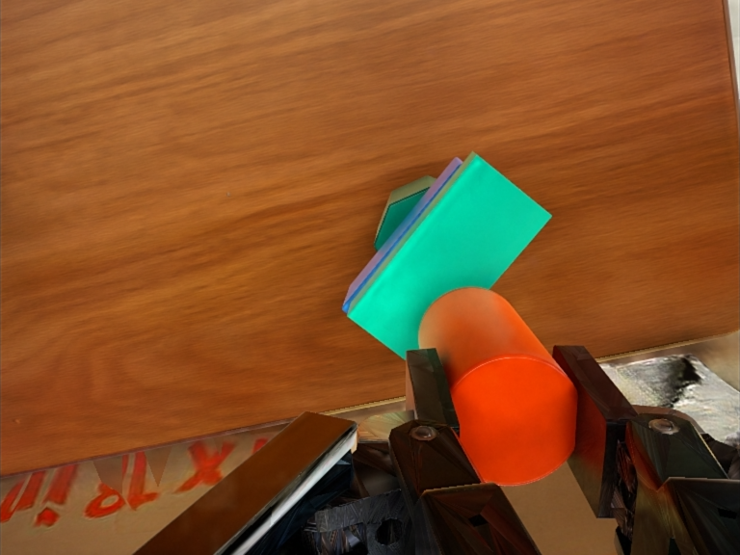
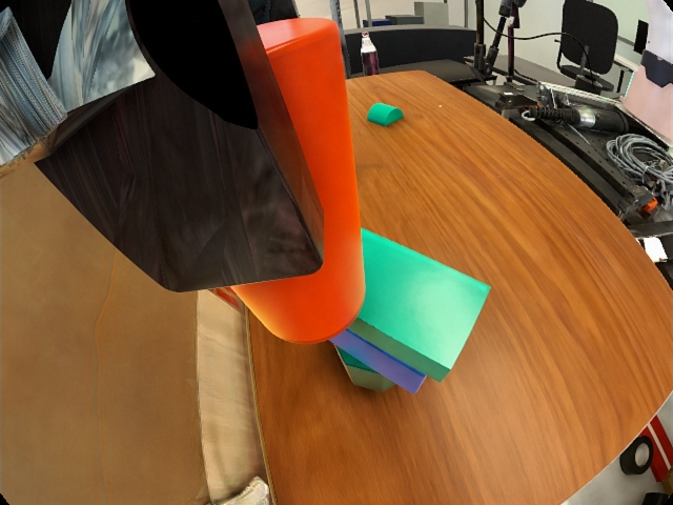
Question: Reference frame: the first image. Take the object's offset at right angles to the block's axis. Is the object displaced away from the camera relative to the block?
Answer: Yes
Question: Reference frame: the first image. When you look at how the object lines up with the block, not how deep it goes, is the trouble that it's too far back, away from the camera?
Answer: Yes
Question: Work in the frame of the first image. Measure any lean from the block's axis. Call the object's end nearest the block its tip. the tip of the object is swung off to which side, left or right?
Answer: left
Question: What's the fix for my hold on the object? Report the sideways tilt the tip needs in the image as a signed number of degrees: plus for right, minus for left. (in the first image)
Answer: 3°
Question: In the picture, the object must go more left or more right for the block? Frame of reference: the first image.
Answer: More left
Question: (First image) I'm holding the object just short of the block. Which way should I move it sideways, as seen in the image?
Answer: Left.
